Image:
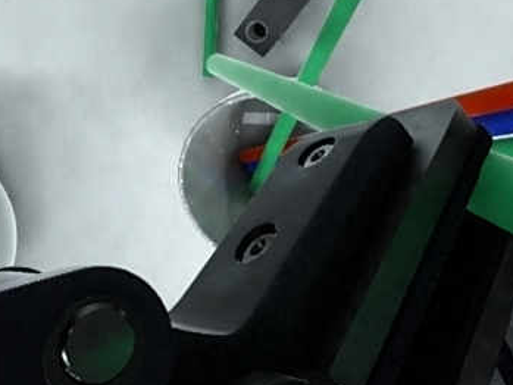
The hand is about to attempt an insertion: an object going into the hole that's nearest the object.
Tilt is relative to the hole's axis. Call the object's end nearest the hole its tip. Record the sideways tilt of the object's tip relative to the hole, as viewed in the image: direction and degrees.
Left, 25°
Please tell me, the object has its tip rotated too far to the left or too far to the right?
Too far to the left.
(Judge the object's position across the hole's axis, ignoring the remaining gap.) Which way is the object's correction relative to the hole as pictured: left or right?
Left
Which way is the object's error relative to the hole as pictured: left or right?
Right
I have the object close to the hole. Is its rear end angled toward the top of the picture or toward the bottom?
Top
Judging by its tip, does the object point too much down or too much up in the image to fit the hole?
down
